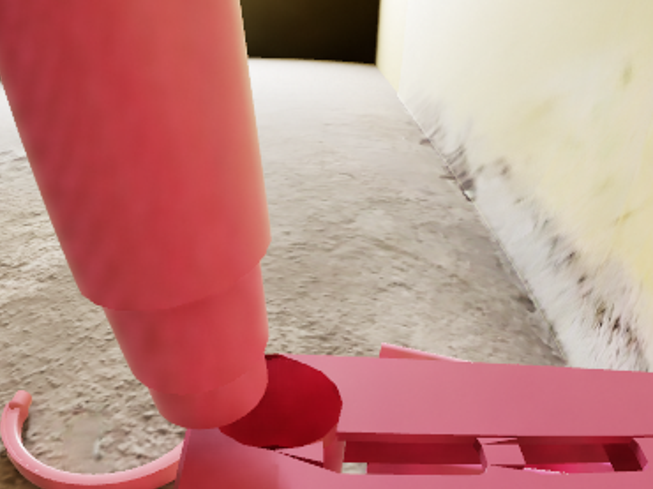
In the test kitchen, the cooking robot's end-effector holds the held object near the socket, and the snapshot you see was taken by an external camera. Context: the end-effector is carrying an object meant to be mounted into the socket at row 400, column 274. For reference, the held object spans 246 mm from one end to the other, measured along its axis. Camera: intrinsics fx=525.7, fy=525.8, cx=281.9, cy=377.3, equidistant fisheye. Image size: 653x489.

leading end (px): (209, 382)
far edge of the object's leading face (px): (209, 343)
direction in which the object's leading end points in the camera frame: [0.10, 0.68, 0.73]
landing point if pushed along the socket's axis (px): (211, 403)

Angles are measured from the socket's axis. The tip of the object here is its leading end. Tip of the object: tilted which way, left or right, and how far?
8° to the right

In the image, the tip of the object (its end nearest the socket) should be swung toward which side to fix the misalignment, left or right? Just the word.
left

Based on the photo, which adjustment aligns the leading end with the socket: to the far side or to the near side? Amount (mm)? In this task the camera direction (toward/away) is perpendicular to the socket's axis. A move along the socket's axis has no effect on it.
far side, 0.2 mm

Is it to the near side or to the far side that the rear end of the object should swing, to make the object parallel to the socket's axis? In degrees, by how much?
far side, 7°
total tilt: 10°
